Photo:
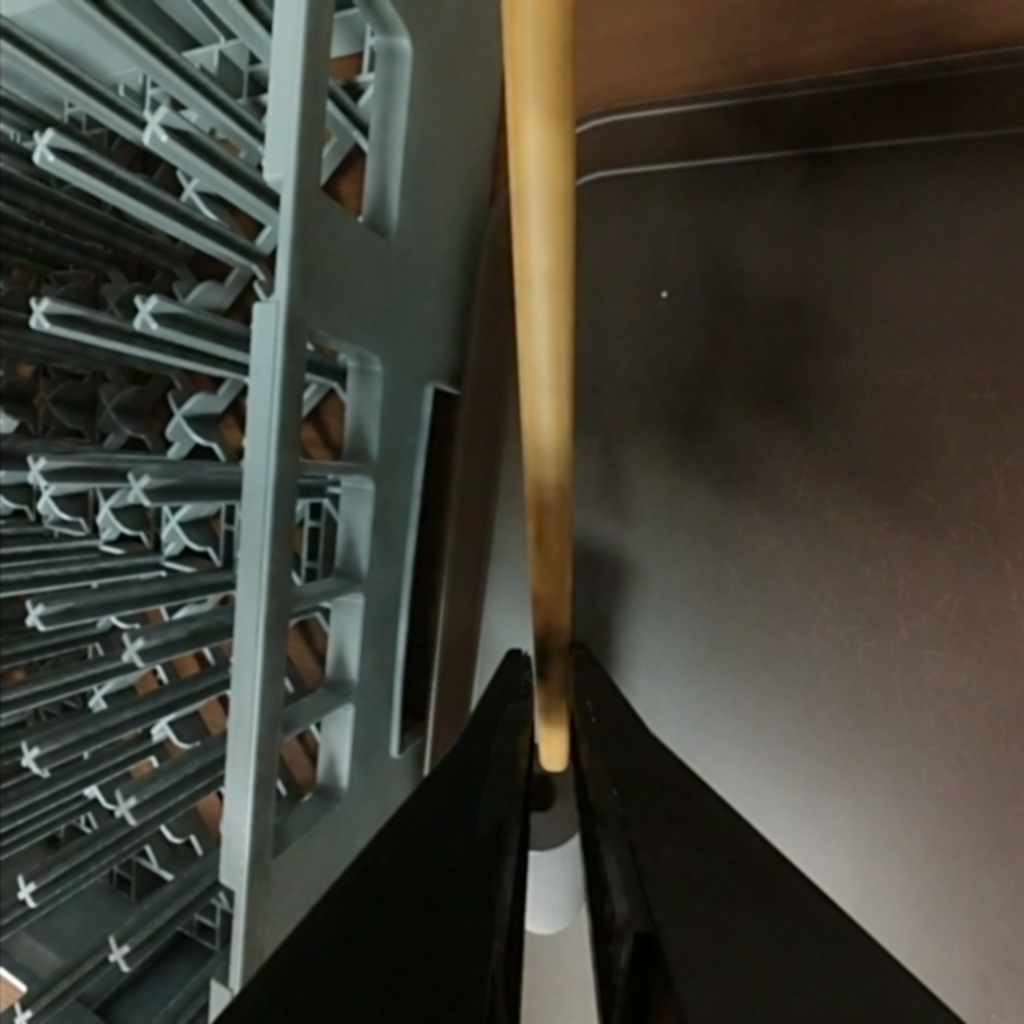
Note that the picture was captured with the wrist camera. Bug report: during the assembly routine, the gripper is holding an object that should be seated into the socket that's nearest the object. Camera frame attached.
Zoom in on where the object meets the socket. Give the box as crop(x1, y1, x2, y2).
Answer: crop(470, 680, 620, 830)
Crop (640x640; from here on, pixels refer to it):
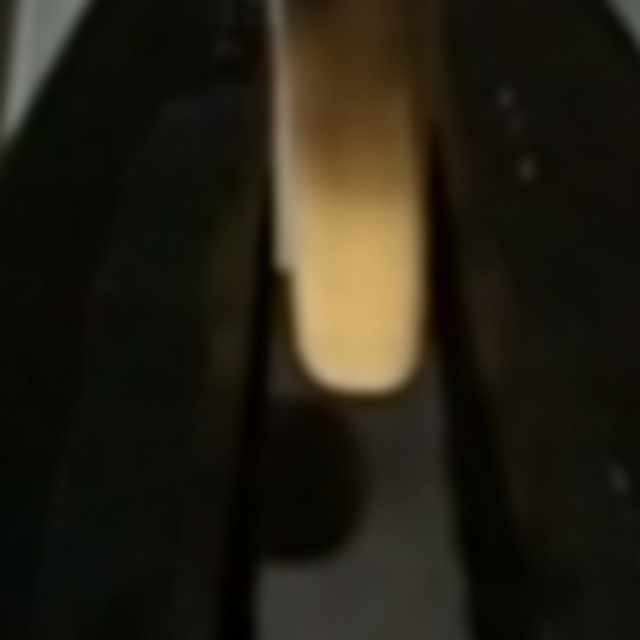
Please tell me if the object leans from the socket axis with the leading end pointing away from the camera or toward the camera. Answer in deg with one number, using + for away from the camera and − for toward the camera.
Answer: 0
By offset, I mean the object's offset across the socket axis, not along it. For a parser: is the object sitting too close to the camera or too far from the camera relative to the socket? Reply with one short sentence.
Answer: It is too far from the camera.
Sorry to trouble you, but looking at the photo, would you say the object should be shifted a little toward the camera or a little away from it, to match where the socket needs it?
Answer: toward
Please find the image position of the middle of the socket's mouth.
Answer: [285, 478]
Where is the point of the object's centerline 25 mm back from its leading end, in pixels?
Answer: [354, 64]
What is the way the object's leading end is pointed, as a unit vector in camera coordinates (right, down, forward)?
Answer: [0.06, 0.84, 0.54]
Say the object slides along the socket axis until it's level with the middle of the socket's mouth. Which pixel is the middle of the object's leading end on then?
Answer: [363, 435]
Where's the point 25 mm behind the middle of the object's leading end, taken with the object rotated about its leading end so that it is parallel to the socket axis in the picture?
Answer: [350, 65]
